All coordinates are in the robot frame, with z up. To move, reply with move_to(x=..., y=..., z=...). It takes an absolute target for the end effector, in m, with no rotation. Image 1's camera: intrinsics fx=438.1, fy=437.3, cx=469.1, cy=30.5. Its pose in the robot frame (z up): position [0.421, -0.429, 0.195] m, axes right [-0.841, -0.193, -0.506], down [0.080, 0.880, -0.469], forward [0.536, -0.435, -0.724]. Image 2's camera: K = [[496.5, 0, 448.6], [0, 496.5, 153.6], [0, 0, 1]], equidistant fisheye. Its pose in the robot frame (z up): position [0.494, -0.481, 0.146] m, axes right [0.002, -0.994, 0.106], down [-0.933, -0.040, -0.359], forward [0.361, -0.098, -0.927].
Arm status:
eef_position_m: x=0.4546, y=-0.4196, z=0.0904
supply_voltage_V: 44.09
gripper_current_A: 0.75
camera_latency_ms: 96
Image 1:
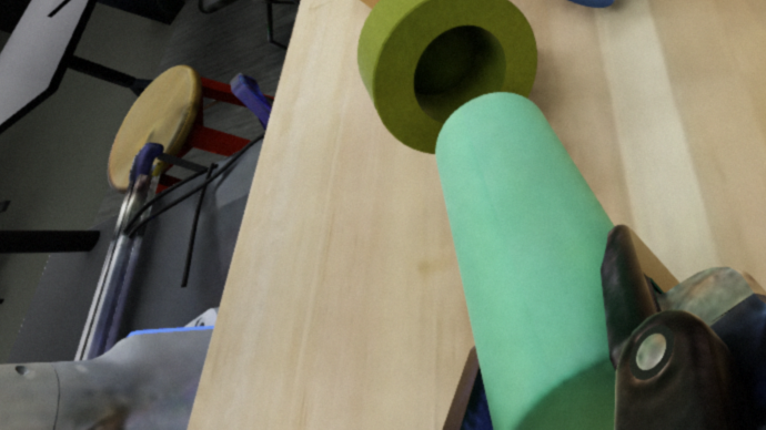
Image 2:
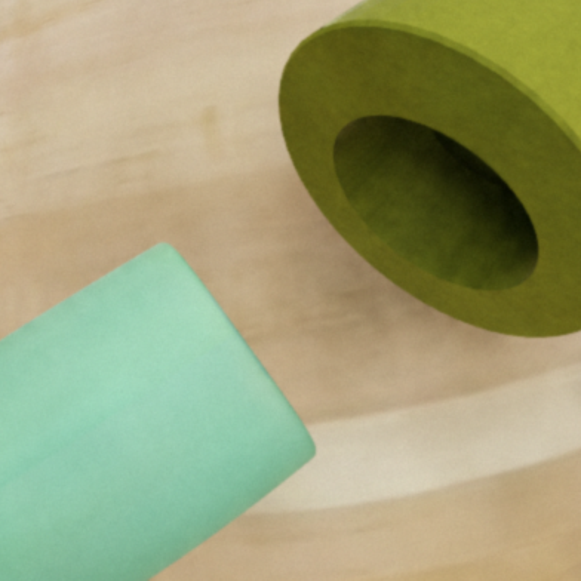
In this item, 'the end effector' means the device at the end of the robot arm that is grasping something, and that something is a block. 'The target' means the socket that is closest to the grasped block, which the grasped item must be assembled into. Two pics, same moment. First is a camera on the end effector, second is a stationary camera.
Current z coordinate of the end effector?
0.0904 m
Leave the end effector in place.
move_to(x=0.4546, y=-0.4196, z=0.0904)
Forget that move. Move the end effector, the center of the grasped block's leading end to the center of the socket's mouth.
move_to(x=0.4785, y=-0.4470, z=0.0805)
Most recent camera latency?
96 ms
